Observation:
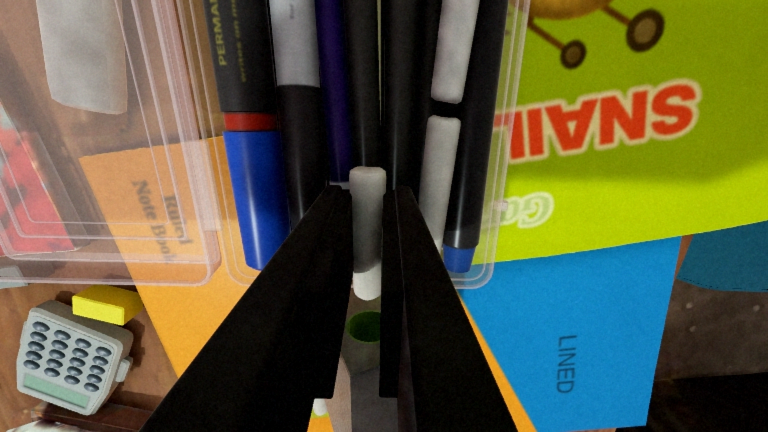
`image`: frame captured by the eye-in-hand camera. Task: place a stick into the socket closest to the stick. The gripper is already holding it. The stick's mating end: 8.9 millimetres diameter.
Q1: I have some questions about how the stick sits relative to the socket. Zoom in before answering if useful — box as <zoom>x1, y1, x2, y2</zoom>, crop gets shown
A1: <zoom>260, 130, 480, 350</zoom>
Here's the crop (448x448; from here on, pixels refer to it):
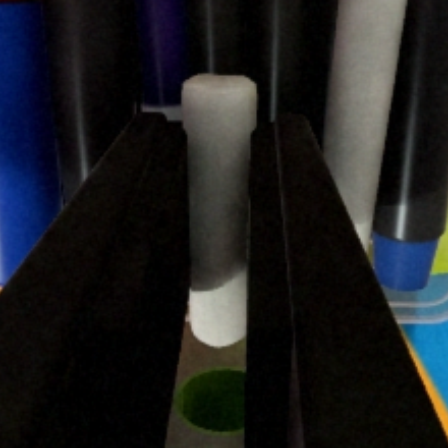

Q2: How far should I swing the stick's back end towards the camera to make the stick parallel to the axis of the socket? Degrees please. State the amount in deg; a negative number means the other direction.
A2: -3.7

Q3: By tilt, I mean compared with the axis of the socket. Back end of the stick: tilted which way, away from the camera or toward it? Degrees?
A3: Toward the camera, 3.7°

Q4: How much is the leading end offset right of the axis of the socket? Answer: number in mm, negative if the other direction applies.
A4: -0.6
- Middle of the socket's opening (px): (224,398)
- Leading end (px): (220,331)
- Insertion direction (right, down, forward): [-0.01, 0.95, 0.31]
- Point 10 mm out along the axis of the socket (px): (224,339)
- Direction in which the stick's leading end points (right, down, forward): [-0.02, 0.93, 0.37]
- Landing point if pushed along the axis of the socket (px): (220,396)
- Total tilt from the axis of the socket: 3.7°
